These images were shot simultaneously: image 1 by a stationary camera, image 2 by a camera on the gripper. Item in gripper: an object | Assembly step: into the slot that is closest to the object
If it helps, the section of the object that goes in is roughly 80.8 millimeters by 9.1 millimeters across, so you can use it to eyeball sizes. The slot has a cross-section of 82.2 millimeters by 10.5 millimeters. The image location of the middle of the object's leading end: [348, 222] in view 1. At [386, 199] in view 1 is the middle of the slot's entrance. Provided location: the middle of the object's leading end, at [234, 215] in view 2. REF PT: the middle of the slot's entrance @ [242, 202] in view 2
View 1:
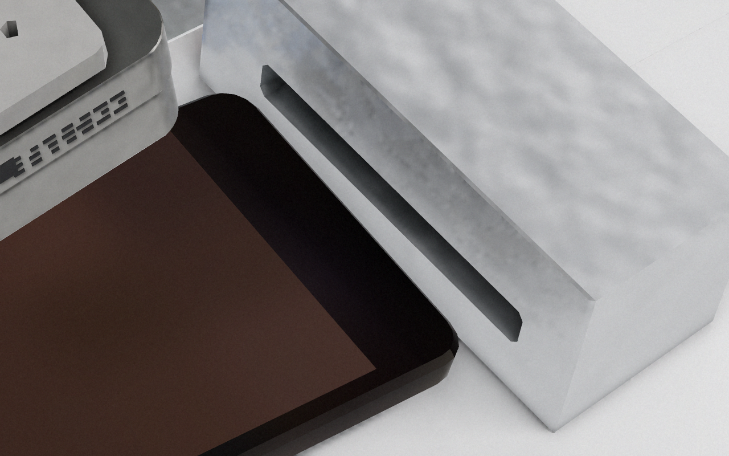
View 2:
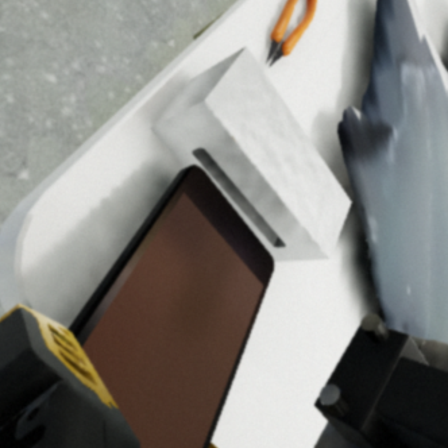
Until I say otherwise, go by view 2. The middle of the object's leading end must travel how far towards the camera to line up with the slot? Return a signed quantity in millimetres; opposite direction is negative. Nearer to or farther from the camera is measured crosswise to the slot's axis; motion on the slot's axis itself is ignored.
-0.2
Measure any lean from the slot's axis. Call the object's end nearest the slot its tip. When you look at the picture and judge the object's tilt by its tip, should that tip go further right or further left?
The tip should go further right.
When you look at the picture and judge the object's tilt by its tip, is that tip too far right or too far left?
The tip is too far left.
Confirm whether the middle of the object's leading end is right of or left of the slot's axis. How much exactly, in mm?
right, 0.1 mm
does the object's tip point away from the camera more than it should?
yes
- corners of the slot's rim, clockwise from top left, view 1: [263, 59], [524, 316], [515, 346], [259, 91]
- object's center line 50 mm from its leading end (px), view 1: [150, 308]
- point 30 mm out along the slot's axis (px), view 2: [219, 243]
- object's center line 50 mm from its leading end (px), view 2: [199, 286]
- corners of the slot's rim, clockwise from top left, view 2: [190, 151], [202, 146], [287, 246], [274, 247]
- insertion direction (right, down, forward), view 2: [0.42, -0.75, 0.51]
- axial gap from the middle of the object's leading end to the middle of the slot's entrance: 10.3 mm
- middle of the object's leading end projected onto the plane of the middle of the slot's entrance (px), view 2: [242, 202]
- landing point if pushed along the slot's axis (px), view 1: [386, 198]
